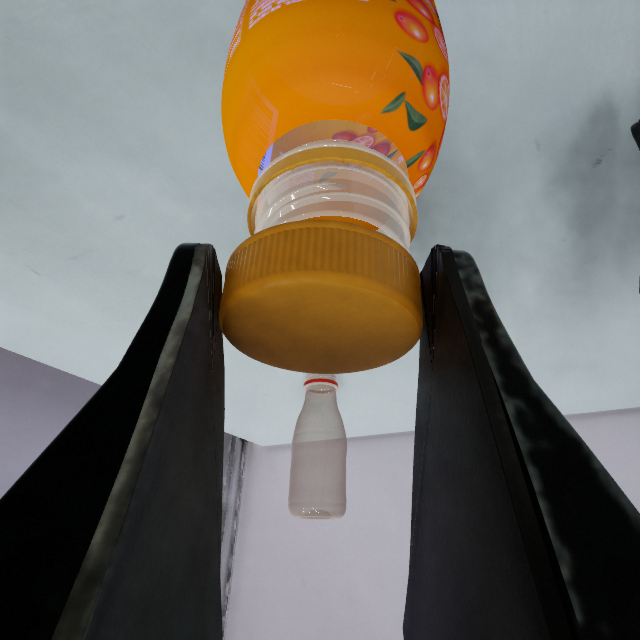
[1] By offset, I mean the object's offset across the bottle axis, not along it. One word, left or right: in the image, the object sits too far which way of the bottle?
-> left
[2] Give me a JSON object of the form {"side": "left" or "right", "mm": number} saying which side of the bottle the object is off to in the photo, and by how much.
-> {"side": "left", "mm": 2}
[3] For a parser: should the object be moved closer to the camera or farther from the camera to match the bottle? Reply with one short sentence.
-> It should be moved farther from the camera.
